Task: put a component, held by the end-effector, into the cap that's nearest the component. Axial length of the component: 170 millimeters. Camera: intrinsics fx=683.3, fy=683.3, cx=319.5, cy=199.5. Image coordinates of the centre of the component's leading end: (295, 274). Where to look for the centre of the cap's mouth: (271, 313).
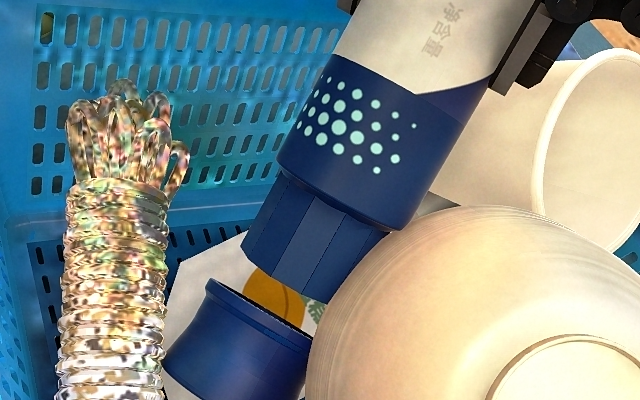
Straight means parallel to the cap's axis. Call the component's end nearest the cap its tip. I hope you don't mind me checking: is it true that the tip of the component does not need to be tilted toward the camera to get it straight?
No

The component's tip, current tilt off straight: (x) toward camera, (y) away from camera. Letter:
y

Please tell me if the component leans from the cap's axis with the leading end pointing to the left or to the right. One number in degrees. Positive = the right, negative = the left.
1
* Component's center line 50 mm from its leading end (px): (368, 143)
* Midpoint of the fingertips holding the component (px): (435, 25)
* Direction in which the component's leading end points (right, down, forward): [-0.48, 0.87, 0.12]
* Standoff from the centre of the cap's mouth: 15.4 mm
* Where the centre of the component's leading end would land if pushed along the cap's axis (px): (271, 314)
